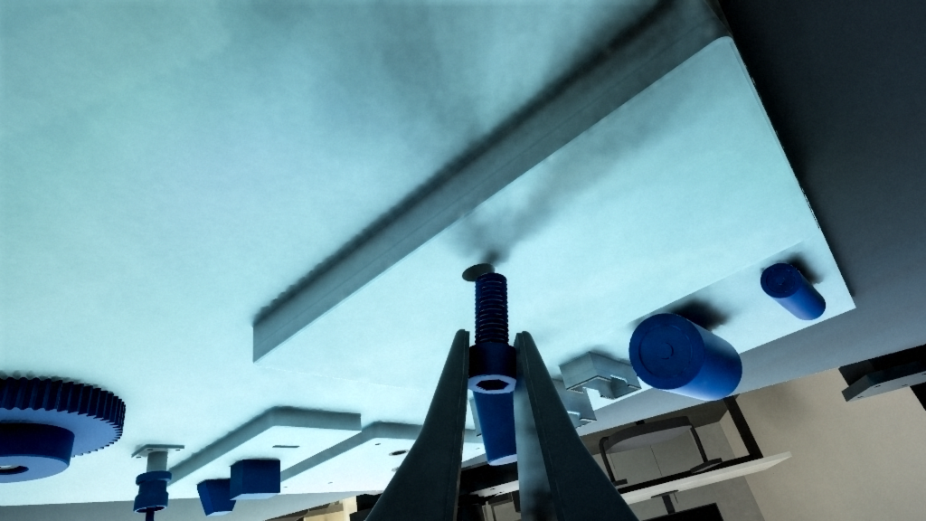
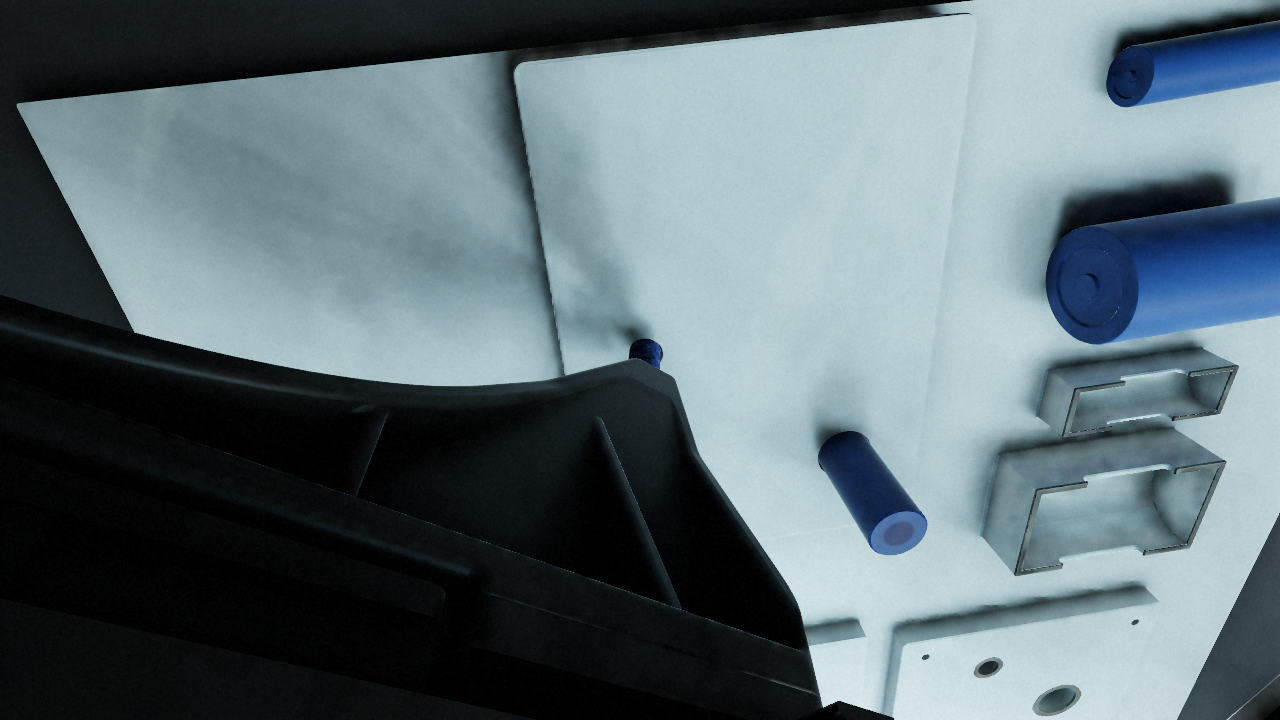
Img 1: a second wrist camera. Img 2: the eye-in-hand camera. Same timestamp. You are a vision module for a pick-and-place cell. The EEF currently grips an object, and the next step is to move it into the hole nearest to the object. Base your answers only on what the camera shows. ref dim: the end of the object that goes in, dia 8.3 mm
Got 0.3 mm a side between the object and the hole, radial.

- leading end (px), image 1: (491, 280)
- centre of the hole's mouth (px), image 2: (646, 354)
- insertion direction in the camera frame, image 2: [-0.11, -0.45, 0.88]
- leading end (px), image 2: (645, 350)
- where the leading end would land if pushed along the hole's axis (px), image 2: (643, 343)
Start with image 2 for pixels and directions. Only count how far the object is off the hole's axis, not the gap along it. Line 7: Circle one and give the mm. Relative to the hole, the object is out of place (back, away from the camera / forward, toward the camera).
Forward, toward the camera, 3.5 mm
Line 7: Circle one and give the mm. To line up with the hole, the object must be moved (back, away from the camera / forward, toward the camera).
Back, away from the camera, 3.5 mm
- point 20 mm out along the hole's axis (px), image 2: (656, 391)
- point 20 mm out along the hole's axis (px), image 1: (496, 340)
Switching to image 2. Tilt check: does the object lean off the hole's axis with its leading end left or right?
right
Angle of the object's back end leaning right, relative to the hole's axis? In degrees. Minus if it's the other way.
-11
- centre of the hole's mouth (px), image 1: (478, 273)
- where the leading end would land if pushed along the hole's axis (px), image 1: (487, 266)
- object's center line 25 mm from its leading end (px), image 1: (491, 371)
